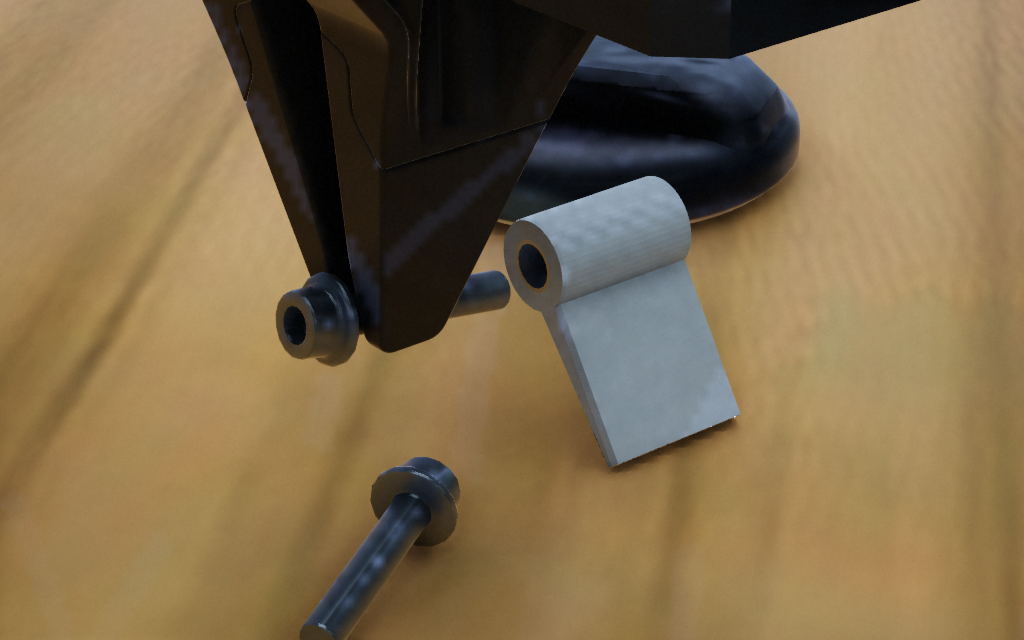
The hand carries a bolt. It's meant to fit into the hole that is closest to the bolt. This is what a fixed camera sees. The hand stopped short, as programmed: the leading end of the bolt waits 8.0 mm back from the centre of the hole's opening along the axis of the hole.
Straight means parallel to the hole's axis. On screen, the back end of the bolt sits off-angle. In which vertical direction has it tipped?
Up
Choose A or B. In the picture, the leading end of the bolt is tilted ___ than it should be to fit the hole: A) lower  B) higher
A
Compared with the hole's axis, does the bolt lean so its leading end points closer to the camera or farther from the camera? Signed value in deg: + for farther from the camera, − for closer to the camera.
+6.2
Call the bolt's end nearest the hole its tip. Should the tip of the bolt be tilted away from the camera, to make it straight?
No
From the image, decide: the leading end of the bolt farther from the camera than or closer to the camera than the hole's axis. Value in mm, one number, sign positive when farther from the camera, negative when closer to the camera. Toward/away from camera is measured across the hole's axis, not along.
-2
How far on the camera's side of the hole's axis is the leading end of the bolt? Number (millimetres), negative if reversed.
+2
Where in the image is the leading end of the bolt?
[499, 289]
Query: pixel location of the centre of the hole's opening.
[532, 266]
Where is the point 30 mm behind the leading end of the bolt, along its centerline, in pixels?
[332, 318]
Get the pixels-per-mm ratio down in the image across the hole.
6.8
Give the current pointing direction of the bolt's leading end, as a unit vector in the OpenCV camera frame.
[0.77, -0.14, 0.63]
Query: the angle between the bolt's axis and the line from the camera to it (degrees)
51.4°
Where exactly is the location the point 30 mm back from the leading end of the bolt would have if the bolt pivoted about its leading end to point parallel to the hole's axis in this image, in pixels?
[328, 349]
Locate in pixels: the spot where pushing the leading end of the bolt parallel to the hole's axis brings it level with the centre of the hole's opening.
[542, 274]
